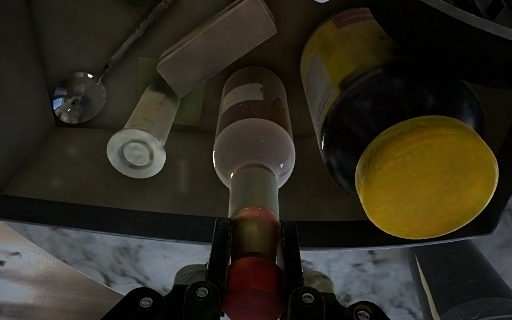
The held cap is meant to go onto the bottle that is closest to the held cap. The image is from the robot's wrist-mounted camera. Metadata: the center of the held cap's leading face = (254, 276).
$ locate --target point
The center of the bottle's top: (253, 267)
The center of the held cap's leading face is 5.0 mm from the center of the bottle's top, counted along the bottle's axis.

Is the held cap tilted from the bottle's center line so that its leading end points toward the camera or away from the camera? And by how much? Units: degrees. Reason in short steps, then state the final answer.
If it were straight, the held cap would be seen about 48° from end-on
It's seen about 51° from end-on
Its rear end leans 51 - 48 = 3° away from the camera, so its leading end points toward the camera
Final answer: toward, 3 degrees
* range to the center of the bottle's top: 17.6 cm
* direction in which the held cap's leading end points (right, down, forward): [0.02, -0.58, 0.82]
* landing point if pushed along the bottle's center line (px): (254, 267)
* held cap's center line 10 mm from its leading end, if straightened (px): (254, 297)
